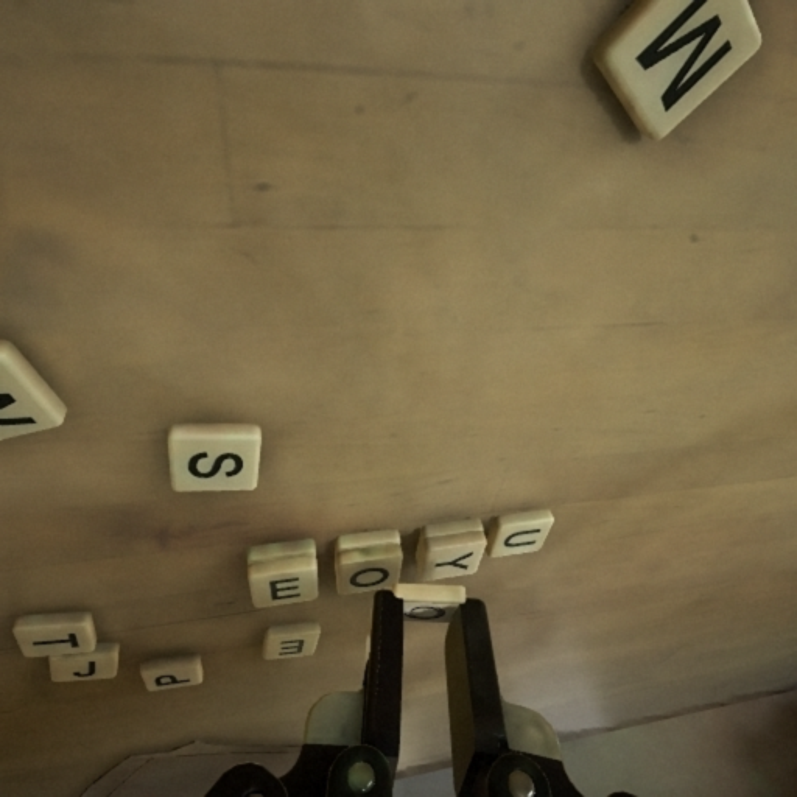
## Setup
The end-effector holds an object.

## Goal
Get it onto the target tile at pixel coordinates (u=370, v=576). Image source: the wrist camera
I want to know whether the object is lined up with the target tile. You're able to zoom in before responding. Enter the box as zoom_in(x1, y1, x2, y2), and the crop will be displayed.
zoom_in(240, 440, 530, 730)
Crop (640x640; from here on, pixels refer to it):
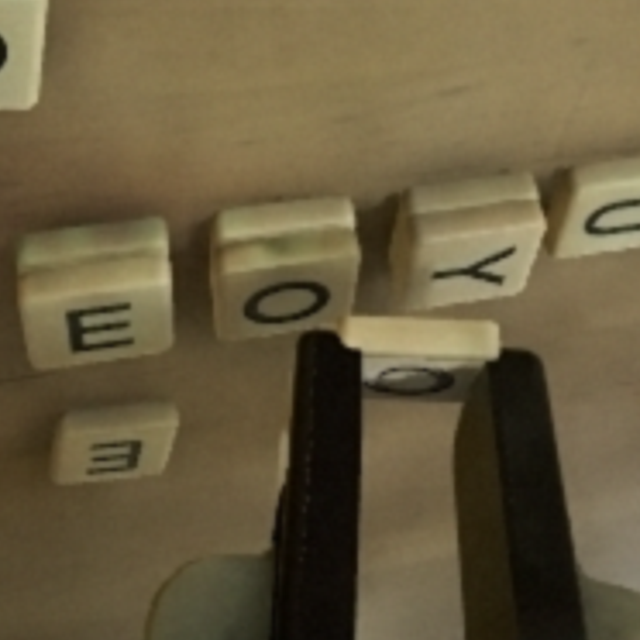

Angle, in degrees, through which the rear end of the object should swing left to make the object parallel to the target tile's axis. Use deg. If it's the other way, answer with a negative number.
-13

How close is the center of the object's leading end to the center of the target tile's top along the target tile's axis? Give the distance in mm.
13 mm

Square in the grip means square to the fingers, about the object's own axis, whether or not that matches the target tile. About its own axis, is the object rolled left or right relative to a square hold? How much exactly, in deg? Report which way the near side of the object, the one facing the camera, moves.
left, 3°

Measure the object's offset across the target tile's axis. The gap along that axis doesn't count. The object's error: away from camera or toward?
Toward the camera.

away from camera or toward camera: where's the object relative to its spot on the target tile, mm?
toward camera, 9 mm

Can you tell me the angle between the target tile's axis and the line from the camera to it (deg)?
63°

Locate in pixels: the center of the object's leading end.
(410, 343)

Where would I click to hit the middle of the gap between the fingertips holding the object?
(406, 386)

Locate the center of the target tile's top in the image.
(288, 301)

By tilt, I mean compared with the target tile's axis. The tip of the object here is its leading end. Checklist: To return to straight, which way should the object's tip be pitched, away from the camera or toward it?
The tip should be pitched 7° away from the camera.

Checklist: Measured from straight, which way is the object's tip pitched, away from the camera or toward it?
The tip is pitched 7° toward the camera.

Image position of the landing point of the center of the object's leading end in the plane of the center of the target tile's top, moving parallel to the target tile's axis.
(385, 245)

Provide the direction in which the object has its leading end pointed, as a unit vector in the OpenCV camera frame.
[0.02, -0.79, 0.61]
